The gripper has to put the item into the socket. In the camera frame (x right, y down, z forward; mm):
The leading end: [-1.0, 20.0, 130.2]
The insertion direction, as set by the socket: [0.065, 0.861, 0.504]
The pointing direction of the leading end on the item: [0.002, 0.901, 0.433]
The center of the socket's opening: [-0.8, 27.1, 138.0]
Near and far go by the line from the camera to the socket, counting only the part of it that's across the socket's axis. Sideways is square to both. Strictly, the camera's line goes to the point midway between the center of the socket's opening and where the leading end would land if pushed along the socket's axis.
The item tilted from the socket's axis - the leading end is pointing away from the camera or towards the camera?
Towards
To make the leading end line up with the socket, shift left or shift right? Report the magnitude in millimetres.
0.3 mm left
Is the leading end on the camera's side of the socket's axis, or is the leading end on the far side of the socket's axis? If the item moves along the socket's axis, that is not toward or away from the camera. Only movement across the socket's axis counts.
Camera's side
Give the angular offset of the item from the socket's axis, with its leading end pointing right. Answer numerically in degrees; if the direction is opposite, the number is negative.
-4
